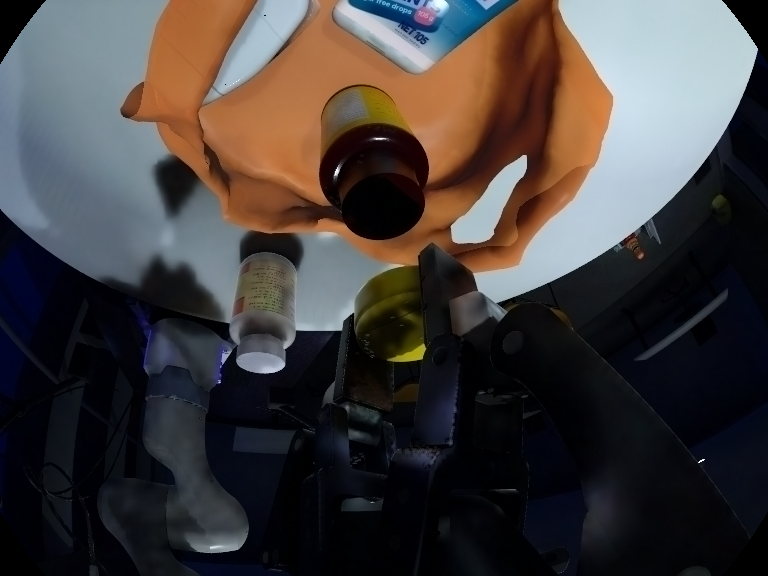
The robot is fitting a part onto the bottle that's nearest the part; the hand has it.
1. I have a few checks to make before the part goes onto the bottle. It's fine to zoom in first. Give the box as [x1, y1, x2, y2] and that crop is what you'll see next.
[290, 170, 540, 420]
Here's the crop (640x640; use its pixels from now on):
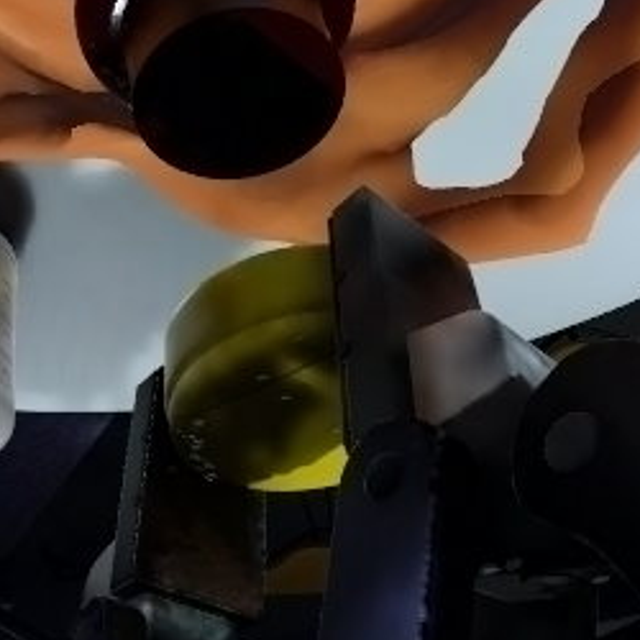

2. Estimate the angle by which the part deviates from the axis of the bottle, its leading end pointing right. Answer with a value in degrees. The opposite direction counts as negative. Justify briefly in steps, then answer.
Leading end at (300, 340)
10 mm back along its center line: (311, 396)
If it were straight, that would be at (314, 398)
The difference has a component of 3.1 px left
At about 7.17 px/mm, that's 3.1 / 7.17 = 0.4 mm
Its rear end leans asin(0.4 / 10) = 2° that way, so its leading end points right
So: 2

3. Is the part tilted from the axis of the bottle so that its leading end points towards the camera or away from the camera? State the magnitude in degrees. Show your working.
If it were straight, the part would be seen about 56° from end-on
It's seen about 53° from end-on
Its rear end leans 56 - 53 = 3° towards the camera, so its leading end points away from the camera
So: away, 3°

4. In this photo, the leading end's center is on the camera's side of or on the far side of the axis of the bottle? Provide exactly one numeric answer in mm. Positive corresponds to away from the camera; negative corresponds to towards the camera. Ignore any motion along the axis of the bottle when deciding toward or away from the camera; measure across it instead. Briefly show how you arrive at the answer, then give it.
Leading end at (300, 340), bottle at (240, 100)
Gap along the axis ≈ 30.0 mm
Pushed straight on, it lands at (264, 198)
Its miss has a component of 100.9 px away from the camera
Scale that way ≈ 4.6 px/mm
Offset = 100.9 / 4.6 = 21.9 mm
So: 21.9

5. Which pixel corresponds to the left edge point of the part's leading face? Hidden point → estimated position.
(169, 368)

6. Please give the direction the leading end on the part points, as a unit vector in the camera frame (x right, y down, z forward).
[-0.10, -0.75, 0.65]

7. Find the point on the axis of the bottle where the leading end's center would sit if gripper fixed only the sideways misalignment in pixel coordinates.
(278, 244)
